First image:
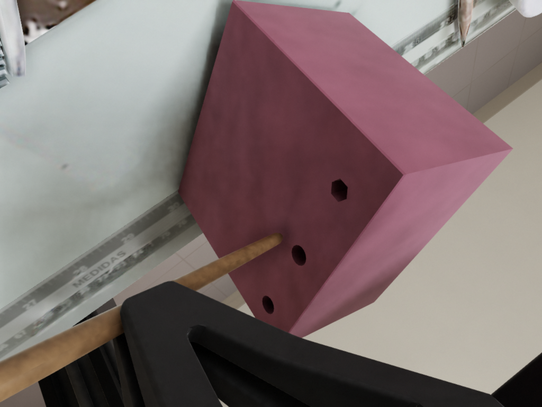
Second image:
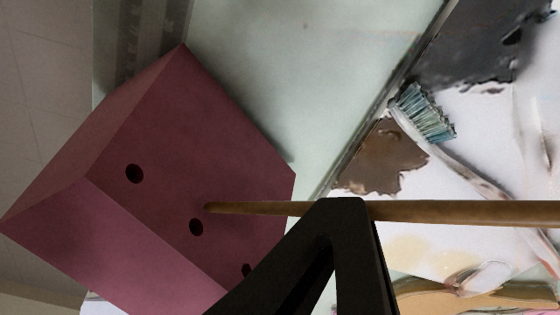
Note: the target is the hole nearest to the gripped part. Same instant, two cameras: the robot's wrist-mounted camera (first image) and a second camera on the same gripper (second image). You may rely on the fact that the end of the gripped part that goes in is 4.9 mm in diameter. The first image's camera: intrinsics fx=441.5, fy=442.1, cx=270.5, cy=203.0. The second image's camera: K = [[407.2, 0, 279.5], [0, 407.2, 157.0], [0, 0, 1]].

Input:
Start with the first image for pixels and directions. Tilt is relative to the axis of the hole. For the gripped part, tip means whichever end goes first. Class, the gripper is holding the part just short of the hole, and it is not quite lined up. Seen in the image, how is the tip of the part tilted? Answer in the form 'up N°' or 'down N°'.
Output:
up 7°
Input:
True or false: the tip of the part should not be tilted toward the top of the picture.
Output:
True
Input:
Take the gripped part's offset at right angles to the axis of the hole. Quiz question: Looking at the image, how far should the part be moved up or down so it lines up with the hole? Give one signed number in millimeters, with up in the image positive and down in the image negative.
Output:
-7.6 mm
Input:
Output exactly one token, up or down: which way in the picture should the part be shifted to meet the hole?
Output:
down
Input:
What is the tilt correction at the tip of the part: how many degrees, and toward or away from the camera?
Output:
16° toward the camera
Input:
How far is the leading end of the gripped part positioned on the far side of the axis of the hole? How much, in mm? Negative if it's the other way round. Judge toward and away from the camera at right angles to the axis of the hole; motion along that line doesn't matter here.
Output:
4.5
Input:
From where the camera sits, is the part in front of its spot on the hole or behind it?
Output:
behind
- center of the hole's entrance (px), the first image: [298, 255]
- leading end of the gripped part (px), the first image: [279, 236]
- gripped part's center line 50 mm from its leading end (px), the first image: [166, 295]
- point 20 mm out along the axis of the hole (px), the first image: [248, 272]
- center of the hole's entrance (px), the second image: [196, 227]
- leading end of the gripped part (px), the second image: [206, 206]
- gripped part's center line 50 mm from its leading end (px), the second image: [324, 209]
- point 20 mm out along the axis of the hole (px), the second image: [237, 212]
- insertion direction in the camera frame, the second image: [-0.80, 0.34, 0.49]
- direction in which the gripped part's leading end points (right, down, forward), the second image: [-0.83, 0.05, 0.56]
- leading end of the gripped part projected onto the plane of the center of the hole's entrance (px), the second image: [203, 208]
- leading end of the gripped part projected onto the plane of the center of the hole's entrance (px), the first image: [283, 235]
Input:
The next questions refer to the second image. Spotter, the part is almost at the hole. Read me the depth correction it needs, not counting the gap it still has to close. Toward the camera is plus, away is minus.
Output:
+6.8 mm
